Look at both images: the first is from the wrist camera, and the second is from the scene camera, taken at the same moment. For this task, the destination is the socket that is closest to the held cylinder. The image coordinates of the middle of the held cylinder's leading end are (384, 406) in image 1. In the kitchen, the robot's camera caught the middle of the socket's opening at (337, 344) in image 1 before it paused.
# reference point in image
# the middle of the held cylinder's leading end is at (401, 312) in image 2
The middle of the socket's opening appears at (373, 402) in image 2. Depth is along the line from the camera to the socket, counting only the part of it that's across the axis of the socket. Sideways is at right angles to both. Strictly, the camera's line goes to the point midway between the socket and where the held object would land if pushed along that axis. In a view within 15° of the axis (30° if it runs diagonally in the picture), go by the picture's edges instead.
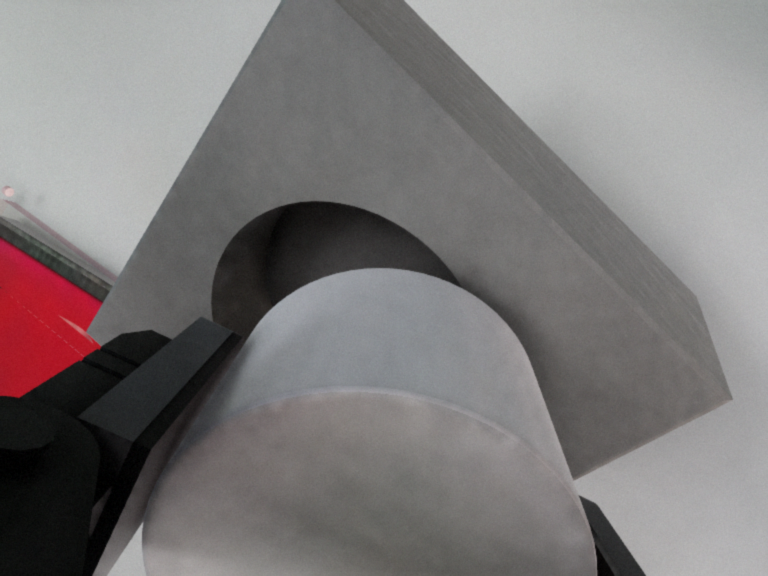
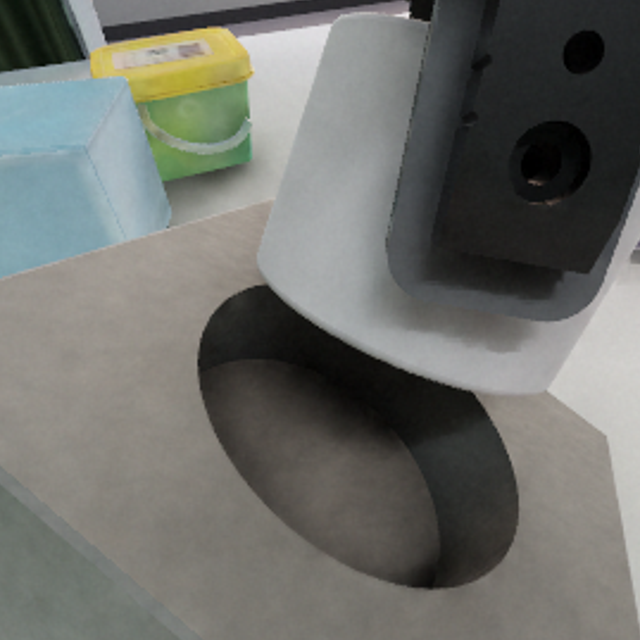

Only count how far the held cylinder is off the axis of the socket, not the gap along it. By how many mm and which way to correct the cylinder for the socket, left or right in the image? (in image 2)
5.9 mm right

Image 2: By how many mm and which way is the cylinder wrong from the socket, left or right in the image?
5.9 mm left

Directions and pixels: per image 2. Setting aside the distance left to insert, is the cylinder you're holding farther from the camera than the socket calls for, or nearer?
Farther

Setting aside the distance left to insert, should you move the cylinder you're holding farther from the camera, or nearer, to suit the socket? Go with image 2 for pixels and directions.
Nearer

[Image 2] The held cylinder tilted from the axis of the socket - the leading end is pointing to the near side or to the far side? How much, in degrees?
9.3 degrees to the near side
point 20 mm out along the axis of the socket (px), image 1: (288, 403)
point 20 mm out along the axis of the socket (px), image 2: (447, 315)
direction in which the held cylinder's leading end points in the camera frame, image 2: [-0.36, 0.87, 0.35]
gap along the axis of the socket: 9.9 mm
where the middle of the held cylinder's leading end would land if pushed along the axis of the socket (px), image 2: (372, 350)
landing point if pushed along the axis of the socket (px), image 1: (401, 376)
